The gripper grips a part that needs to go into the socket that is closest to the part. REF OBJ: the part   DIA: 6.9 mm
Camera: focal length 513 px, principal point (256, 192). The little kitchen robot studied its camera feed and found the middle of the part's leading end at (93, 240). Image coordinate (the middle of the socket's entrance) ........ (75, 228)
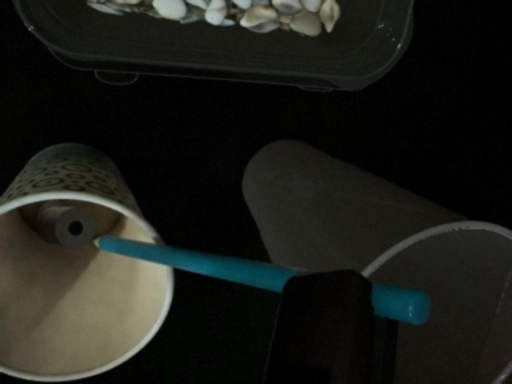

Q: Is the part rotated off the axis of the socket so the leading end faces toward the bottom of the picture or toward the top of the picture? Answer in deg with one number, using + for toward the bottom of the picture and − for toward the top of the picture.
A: -1
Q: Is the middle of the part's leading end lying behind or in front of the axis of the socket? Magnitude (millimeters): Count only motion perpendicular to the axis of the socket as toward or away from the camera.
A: in front, 2.5 mm
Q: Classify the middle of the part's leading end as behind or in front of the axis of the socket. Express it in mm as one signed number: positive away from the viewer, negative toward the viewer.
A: -2.5
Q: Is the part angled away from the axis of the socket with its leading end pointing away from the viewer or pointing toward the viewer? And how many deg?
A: away, 1 degree
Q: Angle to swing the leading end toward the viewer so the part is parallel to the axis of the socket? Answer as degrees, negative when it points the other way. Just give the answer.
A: 1
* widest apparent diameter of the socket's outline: 15 px
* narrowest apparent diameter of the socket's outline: 14 px
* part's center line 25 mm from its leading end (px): (115, 245)
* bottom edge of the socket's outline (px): (74, 235)
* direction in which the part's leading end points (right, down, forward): [-0.62, 0.00, 0.79]
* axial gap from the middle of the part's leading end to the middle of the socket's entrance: 32.8 mm
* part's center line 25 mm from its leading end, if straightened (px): (116, 244)
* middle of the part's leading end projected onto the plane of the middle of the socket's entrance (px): (69, 236)
